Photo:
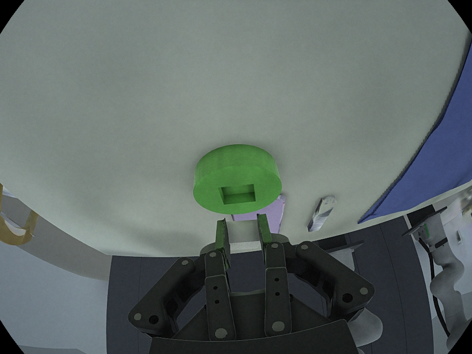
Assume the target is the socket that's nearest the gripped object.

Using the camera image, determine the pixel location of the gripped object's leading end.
[240, 225]
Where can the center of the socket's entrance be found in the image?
[238, 195]
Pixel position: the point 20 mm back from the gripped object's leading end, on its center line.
[243, 245]
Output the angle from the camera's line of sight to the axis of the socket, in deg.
58.1 degrees
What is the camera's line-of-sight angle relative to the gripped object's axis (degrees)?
70.1 degrees
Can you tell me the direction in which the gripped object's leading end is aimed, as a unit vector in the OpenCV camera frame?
[-0.10, -0.82, 0.57]
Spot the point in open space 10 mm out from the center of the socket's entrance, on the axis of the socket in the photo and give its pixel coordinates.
[238, 203]
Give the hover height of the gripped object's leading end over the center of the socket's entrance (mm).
30 mm
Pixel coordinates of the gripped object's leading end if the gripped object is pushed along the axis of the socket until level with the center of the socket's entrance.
[238, 199]
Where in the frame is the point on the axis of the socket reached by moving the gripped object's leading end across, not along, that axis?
[240, 222]
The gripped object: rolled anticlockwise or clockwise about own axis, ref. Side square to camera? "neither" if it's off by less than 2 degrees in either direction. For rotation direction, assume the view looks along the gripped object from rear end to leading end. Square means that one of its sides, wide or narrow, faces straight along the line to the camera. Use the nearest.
Clockwise
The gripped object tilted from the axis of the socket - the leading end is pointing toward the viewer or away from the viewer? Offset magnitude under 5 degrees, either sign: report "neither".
neither
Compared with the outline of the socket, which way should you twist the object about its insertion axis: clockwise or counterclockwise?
Twist it counterclockwise.
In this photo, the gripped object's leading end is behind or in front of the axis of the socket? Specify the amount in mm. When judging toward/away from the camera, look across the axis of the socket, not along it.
Behind, 9 mm
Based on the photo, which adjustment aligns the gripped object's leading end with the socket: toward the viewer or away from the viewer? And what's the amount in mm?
Toward, 9 mm
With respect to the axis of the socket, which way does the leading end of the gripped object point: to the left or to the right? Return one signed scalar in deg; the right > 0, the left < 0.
-1.1
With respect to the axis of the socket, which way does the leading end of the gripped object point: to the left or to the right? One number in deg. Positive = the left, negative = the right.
1.1
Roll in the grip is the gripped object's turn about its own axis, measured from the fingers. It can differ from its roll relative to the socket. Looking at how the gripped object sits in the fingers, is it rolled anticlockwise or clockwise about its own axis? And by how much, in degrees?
Clockwise, 9.6 degrees
